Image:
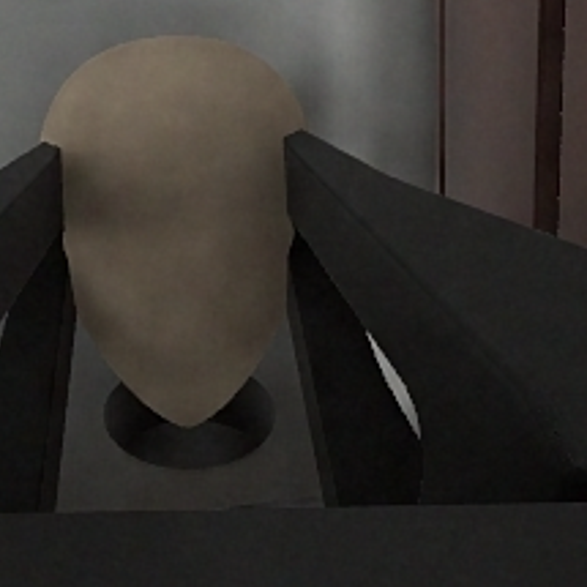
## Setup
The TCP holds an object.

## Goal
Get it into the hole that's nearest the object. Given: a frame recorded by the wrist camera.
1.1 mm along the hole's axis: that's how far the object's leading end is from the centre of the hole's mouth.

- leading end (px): [187, 426]
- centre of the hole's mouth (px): [188, 408]
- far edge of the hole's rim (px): [186, 359]
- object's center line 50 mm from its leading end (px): [170, 84]
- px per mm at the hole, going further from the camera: 4.1
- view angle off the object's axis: 64°
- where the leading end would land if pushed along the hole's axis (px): [188, 432]

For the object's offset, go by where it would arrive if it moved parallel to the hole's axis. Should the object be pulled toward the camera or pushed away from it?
pushed

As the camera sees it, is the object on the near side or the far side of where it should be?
the near side

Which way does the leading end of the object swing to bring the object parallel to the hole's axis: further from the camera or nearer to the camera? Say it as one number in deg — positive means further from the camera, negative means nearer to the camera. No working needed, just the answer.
11

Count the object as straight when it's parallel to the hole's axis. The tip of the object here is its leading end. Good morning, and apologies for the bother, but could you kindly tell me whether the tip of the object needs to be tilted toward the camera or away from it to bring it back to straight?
Away
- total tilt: 11°
